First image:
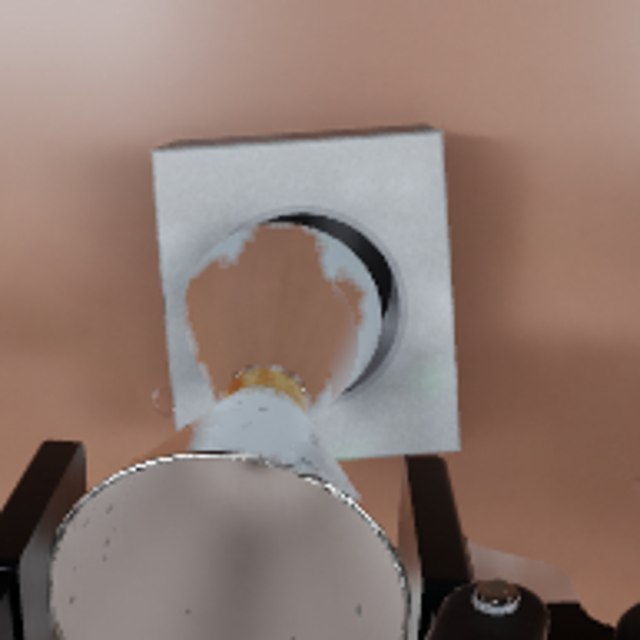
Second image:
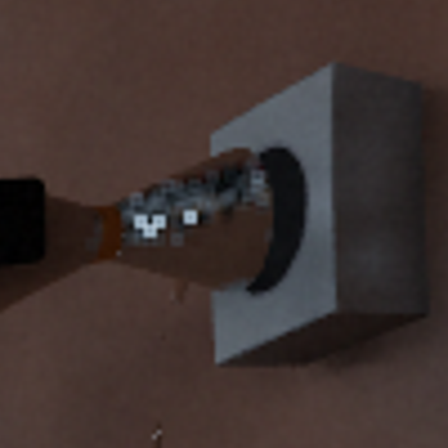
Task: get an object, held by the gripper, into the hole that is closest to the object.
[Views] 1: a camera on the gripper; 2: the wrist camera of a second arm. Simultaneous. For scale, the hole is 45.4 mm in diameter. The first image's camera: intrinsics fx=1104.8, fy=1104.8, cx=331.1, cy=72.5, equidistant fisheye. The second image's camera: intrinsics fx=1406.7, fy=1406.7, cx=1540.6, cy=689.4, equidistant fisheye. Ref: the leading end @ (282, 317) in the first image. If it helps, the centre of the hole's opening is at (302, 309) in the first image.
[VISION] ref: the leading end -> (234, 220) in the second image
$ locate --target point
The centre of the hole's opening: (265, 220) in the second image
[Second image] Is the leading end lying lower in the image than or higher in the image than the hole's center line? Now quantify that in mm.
Lower, 1.1 mm

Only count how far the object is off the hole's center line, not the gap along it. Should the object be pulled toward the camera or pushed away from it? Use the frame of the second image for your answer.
pulled

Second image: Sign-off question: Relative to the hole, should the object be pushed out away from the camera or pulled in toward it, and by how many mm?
In toward the camera, 4.2 mm

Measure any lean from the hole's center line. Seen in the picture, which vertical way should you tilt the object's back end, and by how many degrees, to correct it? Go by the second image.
Up, 7°

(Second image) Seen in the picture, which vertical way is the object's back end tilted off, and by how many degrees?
Down, 7°
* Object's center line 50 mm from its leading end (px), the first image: (264, 408)
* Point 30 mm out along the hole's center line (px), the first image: (298, 338)
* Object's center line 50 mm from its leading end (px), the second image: (110, 233)
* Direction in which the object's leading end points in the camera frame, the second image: [0.03, -0.30, 0.95]
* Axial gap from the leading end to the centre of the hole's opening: 10.0 mm
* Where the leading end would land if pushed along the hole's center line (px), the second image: (257, 222)
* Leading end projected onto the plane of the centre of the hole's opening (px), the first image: (284, 309)
